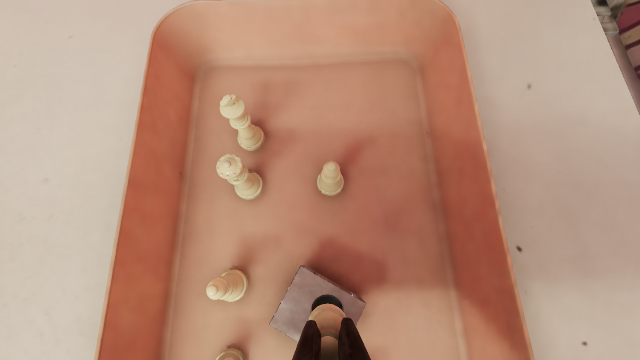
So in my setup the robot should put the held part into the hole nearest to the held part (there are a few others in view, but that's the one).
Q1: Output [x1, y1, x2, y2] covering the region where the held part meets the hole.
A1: [270, 230, 400, 360]
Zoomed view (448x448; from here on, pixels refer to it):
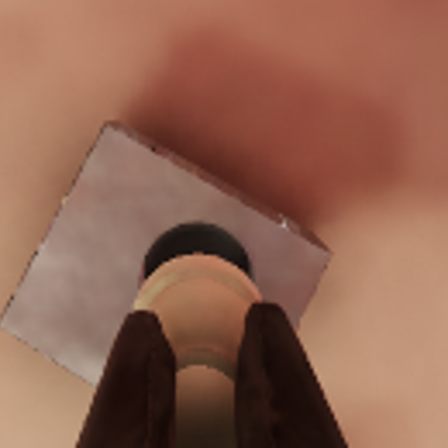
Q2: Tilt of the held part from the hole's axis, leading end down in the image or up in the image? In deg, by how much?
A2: up, 13.3°
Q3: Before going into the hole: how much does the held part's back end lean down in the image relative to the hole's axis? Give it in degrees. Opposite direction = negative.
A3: 13.3
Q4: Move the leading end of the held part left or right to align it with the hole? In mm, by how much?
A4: 0 mm
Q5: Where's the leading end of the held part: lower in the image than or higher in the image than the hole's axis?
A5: higher
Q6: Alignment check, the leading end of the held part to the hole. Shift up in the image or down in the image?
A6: down
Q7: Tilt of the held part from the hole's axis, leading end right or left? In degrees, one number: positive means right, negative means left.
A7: 0.5
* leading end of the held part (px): x=199, y=321
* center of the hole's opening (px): x=197, y=285
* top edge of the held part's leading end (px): x=198, y=252
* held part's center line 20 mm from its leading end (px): x=199, y=425
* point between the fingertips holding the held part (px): x=198, y=358
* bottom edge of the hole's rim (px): x=197, y=350
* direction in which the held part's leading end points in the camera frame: [0.03, 0.06, 1.00]
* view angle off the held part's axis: 24.7°
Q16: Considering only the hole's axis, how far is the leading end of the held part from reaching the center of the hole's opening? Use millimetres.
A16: Unclear from nearly end-on: roughly 20 to 36 mm. A look from the side would settle it.
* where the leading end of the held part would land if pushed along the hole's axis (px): x=197, y=273
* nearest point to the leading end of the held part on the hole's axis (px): x=198, y=337
